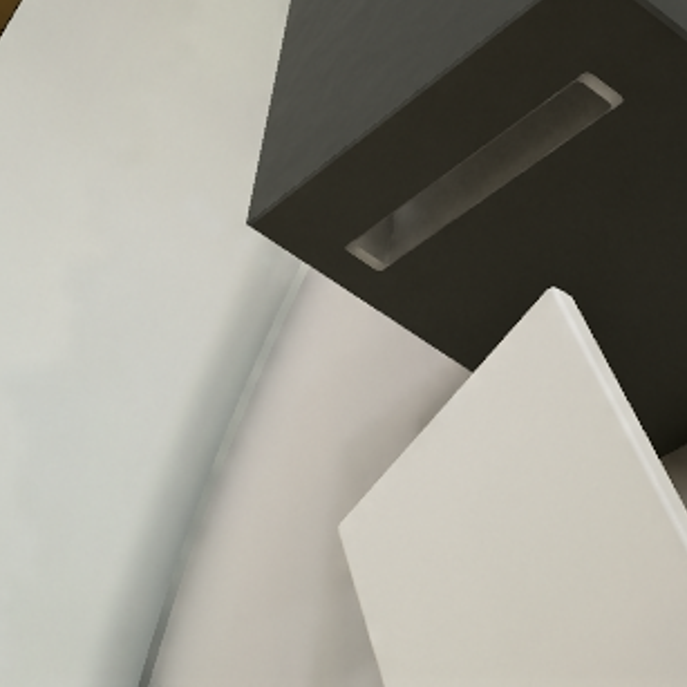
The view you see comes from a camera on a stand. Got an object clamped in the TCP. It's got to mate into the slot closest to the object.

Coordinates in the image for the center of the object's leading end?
(449, 411)
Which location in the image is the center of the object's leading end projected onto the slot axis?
(458, 426)
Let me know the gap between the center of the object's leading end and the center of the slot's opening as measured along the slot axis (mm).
39
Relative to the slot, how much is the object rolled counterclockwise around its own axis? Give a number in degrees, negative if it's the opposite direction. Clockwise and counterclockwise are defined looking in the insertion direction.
1.8
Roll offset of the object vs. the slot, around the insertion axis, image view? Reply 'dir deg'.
ccw 1.8
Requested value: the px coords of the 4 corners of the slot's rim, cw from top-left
(352, 243), (578, 79), (614, 105), (386, 265)
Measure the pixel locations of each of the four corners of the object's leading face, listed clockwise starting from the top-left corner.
(549, 284), (569, 296), (356, 529), (335, 520)
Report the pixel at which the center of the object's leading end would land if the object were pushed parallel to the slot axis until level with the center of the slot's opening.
(468, 163)
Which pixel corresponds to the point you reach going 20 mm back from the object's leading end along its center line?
(500, 538)
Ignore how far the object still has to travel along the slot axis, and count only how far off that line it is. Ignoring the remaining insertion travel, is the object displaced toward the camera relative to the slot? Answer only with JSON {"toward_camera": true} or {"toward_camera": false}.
{"toward_camera": true}
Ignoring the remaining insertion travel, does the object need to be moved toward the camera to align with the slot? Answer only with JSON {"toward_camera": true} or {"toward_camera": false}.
{"toward_camera": false}
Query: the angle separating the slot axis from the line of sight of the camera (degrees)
44.4
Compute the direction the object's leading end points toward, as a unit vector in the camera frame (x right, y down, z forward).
[-0.15, -0.51, 0.85]
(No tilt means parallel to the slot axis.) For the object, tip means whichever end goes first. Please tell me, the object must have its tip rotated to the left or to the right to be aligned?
To the right.
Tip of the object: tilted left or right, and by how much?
Left by 17.6°
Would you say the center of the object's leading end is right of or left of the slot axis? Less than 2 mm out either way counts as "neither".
neither
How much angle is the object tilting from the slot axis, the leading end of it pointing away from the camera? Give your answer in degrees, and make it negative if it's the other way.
12.5
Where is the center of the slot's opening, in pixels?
(476, 178)
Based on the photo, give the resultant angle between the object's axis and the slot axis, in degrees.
21.4
